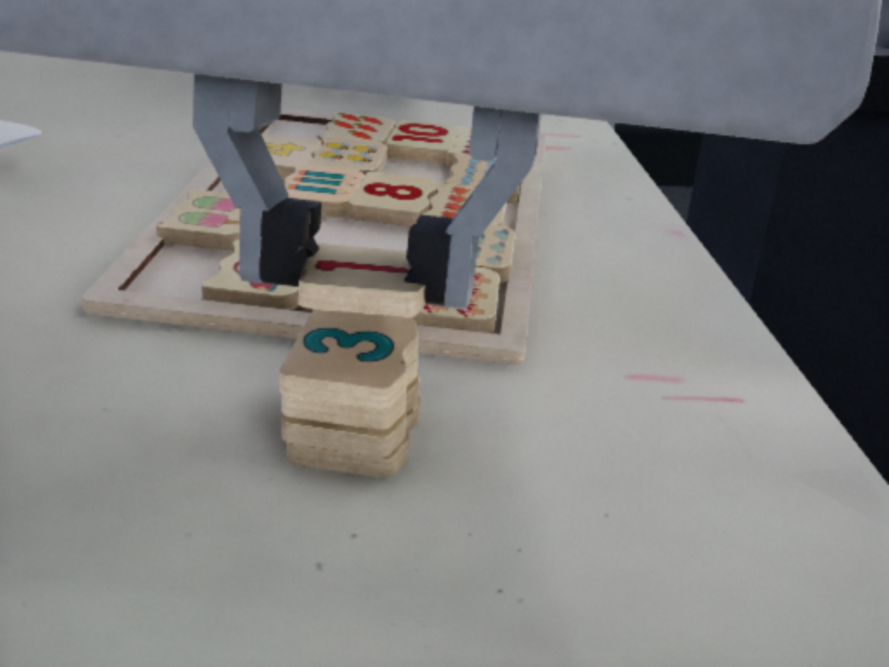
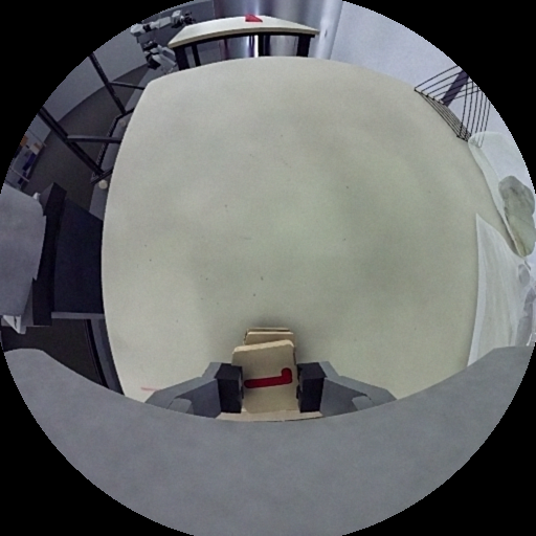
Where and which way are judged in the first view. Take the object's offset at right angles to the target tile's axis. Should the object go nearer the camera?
Yes
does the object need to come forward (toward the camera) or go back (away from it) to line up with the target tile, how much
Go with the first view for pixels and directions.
forward, 1.4 mm
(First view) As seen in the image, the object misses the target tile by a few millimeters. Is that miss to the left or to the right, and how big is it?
To the right, 1.9 mm
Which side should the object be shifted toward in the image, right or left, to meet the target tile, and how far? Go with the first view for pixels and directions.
Left, 1.9 mm
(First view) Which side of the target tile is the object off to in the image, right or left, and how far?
Right, 1.9 mm
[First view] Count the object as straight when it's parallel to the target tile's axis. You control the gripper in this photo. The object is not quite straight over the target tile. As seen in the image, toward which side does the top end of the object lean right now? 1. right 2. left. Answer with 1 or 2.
1
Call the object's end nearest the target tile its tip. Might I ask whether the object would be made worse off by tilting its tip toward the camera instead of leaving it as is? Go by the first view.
Yes
